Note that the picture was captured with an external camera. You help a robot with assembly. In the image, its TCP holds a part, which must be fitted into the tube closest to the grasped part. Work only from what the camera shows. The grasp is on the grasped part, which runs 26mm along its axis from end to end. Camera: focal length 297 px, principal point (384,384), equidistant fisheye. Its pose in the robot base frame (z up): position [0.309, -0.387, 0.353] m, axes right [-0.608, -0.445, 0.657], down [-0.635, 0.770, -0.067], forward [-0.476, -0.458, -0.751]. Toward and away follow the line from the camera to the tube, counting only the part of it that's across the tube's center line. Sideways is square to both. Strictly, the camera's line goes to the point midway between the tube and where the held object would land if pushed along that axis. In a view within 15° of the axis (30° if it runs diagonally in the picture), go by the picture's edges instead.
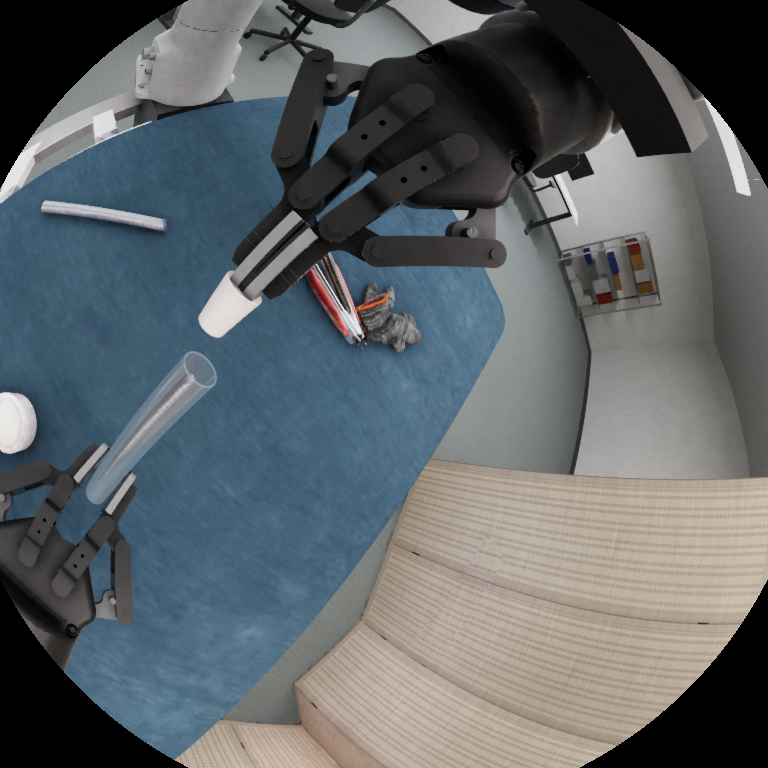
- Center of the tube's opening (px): (201,368)
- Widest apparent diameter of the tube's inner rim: 37 px
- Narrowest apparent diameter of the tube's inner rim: 23 px
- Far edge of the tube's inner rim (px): (208,360)
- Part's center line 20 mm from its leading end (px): (236,296)
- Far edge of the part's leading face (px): (216,321)
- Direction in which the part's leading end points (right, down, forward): [-0.78, 0.59, 0.20]
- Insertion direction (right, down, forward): [-0.83, 0.53, 0.18]
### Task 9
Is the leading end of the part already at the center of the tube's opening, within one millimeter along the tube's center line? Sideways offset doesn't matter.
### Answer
No
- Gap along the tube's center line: 17 mm
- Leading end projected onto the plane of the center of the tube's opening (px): (190,347)
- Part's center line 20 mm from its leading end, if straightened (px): (238,299)
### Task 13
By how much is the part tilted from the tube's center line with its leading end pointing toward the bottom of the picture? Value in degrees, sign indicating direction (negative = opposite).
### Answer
5
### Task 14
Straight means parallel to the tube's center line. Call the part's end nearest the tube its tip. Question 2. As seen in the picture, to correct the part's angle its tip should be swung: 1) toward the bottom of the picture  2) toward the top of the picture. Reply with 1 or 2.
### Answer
2
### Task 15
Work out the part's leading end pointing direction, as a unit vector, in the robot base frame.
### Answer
[0.00, 0.71, -0.70]
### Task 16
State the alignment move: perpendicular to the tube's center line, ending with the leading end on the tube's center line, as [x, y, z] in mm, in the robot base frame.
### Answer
[-11.3, 4.6, 3.1]
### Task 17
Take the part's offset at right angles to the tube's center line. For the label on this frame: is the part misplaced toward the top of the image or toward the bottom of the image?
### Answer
Top
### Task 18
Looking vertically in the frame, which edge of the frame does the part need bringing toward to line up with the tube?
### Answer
The bottom edge
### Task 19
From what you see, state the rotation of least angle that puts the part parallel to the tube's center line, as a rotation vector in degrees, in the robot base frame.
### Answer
[-1, -3, -3]
